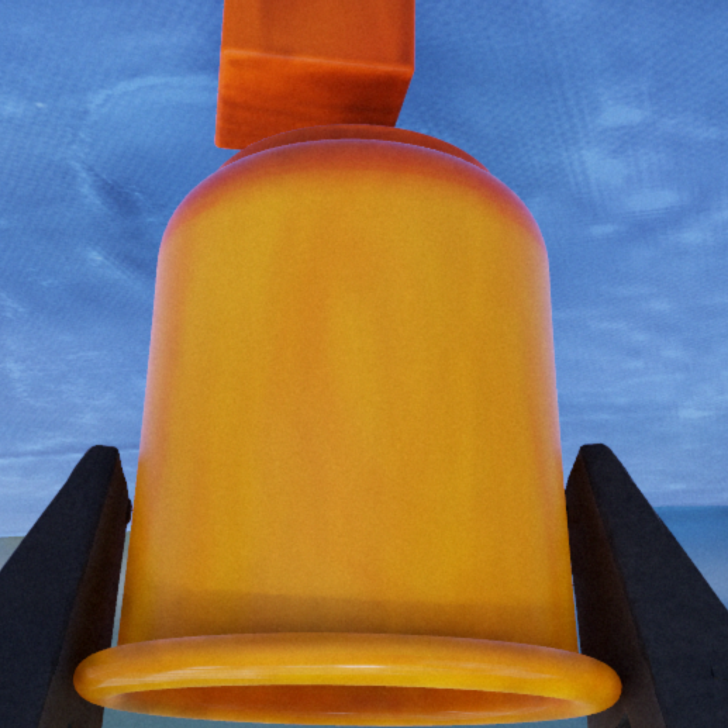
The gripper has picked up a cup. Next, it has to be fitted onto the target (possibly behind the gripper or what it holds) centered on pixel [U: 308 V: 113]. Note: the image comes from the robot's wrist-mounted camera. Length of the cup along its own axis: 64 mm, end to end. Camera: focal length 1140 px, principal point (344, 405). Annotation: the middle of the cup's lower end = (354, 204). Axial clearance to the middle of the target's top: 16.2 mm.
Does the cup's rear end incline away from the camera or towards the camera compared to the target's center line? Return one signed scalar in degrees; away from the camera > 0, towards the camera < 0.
-2
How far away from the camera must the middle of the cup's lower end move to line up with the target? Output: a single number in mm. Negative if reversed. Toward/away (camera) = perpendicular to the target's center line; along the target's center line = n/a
4.6
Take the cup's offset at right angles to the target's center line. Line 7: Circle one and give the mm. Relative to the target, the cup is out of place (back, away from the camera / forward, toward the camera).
Forward, toward the camera, 4.6 mm
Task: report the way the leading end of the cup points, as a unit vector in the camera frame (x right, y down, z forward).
[0.02, -0.94, 0.33]
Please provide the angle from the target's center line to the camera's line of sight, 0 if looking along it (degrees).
58°
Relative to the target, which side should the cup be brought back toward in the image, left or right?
Left
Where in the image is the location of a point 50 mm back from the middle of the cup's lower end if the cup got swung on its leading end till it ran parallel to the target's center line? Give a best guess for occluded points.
(344, 587)
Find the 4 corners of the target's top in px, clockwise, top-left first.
(218, 50), (418, 71), (384, 167), (212, 150)
